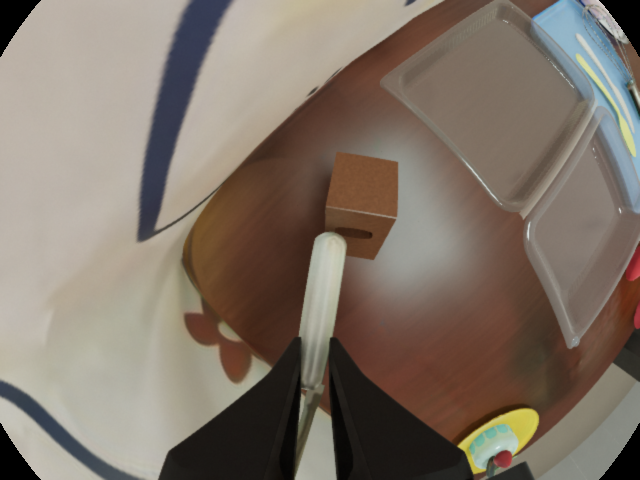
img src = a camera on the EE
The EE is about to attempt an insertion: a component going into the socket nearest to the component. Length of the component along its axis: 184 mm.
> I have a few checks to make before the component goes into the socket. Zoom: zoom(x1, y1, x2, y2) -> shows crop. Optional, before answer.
zoom(260, 210, 390, 340)
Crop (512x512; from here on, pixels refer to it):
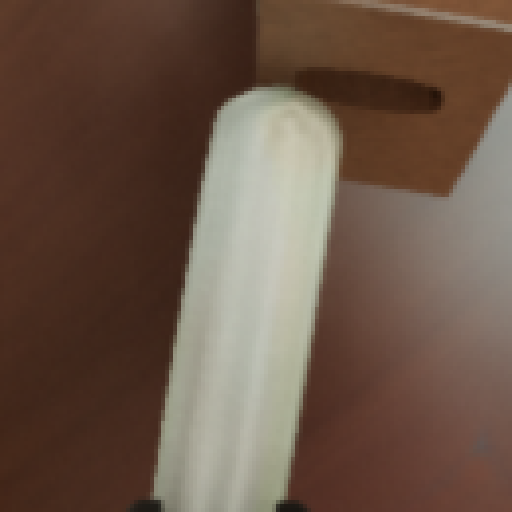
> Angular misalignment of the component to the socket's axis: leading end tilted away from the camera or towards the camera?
away
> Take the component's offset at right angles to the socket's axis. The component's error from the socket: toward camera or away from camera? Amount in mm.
Away from camera, 2 mm.
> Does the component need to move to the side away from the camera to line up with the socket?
No
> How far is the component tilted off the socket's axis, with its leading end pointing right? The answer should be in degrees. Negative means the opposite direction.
-1
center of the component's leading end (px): (284, 93)
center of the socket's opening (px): (369, 91)
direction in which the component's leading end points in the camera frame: [0.16, -0.81, 0.57]
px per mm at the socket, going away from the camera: 3.2
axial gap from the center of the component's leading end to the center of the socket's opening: 1 mm
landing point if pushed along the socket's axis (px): (286, 84)
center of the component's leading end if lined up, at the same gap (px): (368, 100)
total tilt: 11 degrees
